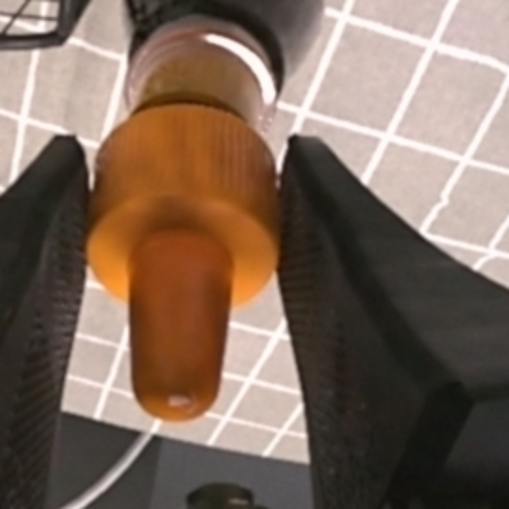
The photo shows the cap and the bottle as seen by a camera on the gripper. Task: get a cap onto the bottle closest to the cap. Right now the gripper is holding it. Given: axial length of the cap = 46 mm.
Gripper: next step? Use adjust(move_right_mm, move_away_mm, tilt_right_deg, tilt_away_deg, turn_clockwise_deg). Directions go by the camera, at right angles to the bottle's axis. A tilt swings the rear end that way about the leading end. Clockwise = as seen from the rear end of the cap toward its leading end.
adjust(-0.5, 0.2, -6, -3, 0)
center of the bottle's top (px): (188, 150)
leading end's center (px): (185, 177)
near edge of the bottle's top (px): (200, 92)
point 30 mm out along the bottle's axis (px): (162, 266)
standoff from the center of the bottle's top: 8 mm
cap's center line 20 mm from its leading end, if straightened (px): (167, 257)
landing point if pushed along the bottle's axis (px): (191, 149)
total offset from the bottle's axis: 1 mm
